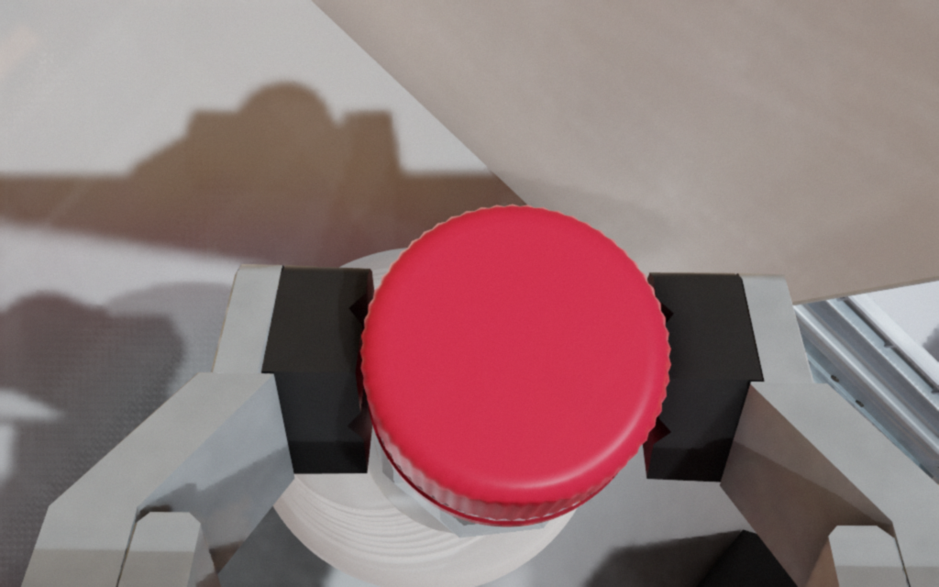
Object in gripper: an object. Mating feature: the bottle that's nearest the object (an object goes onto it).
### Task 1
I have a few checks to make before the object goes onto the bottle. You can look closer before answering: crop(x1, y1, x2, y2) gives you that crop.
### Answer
crop(260, 17, 830, 587)
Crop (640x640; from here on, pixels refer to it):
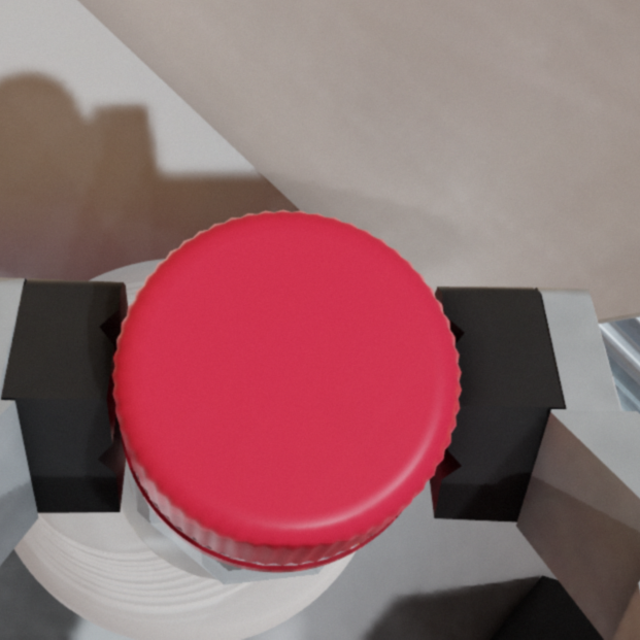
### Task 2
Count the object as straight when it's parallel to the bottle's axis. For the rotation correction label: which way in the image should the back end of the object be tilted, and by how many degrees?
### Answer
Right, 8°
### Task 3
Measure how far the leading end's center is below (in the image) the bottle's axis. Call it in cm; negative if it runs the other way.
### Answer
-0.49
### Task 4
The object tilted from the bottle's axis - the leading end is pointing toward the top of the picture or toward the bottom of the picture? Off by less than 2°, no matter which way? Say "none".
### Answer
down
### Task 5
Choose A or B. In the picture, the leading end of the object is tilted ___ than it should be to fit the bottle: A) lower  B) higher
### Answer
A
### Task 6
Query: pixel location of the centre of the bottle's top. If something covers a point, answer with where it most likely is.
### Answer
(260, 463)
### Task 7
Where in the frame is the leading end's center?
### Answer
(275, 416)
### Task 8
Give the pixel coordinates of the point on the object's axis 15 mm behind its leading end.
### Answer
(284, 385)
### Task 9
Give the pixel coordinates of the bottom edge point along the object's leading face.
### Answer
(277, 572)
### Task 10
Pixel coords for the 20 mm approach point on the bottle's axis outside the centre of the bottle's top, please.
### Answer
(300, 471)
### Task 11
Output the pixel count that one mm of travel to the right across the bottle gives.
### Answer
9.3
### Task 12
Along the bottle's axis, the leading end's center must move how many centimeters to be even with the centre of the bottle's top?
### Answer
Unclear from nearly end-on: probably 0.00 to 0.70 cm. A look from the side would settle it.
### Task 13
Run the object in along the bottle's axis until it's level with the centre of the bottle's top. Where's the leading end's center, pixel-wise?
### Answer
(267, 416)
